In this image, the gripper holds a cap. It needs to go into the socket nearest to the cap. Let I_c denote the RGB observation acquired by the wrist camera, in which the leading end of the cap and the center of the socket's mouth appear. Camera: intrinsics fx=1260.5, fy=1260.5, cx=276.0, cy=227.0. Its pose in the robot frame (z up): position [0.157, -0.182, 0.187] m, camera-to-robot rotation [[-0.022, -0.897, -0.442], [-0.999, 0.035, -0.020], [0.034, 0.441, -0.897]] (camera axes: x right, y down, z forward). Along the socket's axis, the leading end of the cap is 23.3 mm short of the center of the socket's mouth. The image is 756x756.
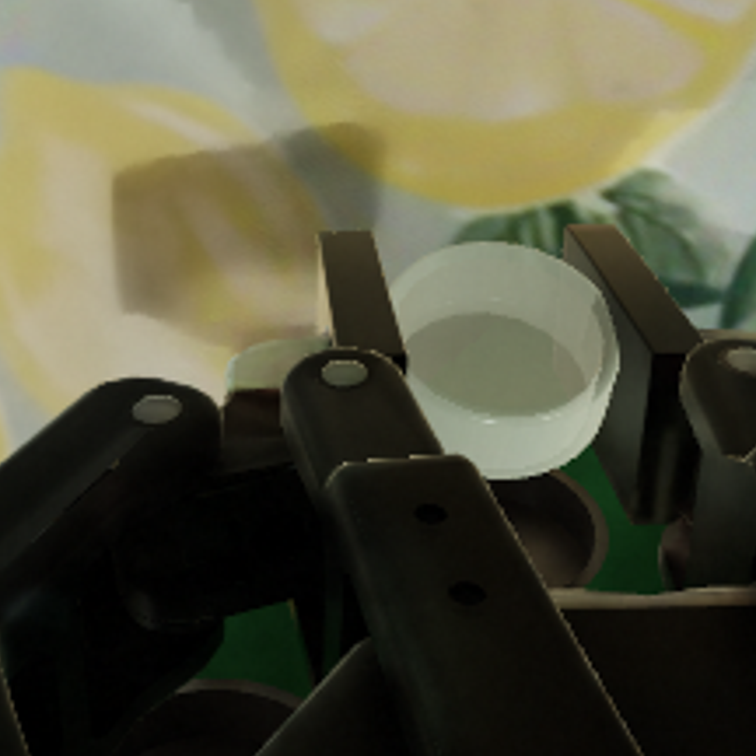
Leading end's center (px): (488,387)
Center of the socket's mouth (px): (475,521)
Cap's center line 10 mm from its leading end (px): (498,333)
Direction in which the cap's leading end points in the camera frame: [0.00, 0.71, 0.70]
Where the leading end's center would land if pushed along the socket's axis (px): (479,537)

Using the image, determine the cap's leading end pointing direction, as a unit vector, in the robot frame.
[-0.95, 0.01, -0.32]

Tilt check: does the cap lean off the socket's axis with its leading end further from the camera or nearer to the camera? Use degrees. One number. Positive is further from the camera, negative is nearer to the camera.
18

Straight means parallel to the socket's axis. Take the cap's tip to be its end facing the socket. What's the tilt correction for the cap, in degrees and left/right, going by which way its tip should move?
4° right

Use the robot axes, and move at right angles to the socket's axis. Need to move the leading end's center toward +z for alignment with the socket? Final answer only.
No

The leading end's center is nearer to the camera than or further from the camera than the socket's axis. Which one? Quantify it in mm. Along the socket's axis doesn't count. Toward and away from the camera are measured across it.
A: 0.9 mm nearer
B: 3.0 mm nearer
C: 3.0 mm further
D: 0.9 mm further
B

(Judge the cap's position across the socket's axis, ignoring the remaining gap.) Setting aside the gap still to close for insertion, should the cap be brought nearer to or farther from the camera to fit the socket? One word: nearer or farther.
farther

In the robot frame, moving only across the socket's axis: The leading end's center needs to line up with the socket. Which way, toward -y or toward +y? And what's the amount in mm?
0.1 mm -y

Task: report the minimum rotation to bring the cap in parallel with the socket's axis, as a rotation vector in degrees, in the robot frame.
[0, 18, 0]
